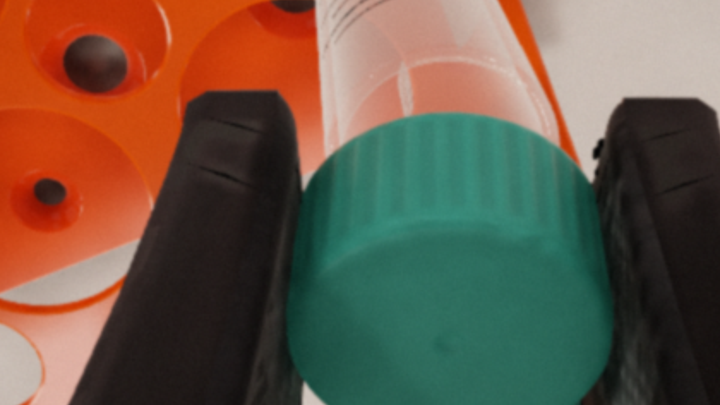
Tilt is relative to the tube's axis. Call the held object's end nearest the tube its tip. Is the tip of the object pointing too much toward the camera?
Yes

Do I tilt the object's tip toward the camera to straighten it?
No.

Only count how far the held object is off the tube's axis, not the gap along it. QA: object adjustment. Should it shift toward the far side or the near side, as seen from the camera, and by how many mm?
Near side, 4.7 mm

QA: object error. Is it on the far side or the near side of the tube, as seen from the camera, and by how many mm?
Far side, 4.7 mm

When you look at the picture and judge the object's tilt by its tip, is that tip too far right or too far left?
The tip is too far right.

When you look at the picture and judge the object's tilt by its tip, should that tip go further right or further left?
The tip should go further left.

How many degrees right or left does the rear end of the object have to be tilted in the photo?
8° right.
